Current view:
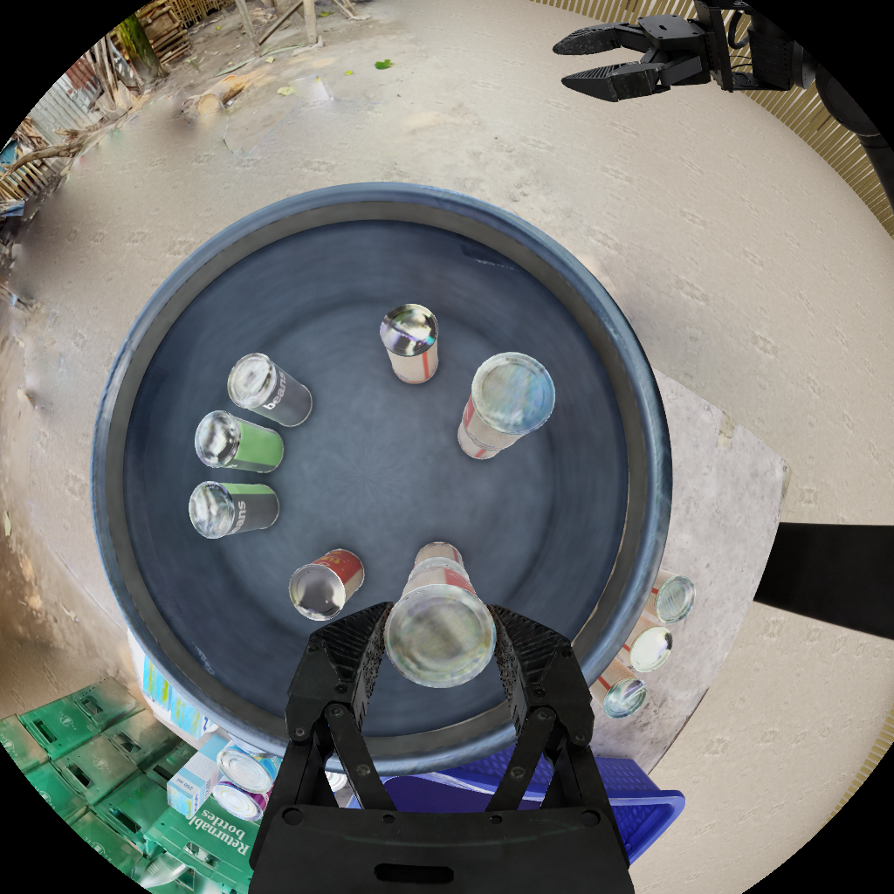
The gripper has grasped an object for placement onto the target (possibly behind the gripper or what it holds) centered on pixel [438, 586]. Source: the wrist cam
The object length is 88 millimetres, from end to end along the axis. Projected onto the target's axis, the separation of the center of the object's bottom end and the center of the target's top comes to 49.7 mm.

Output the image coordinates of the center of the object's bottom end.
(439, 602)

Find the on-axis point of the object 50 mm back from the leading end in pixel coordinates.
(439, 619)

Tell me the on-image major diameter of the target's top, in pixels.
63 px

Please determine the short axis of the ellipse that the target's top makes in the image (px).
58 px

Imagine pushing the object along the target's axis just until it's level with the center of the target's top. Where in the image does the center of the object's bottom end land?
(439, 583)

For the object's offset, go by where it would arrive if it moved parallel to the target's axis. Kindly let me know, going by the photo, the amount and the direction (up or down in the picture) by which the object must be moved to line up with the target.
Down, 2.4 mm

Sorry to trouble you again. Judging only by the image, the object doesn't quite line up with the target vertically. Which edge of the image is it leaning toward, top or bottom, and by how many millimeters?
Top, 2.4 mm

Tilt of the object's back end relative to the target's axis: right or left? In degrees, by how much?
0°

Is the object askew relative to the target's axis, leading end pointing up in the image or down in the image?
down

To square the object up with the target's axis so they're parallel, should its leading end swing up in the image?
yes

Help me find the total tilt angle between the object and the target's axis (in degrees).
6°
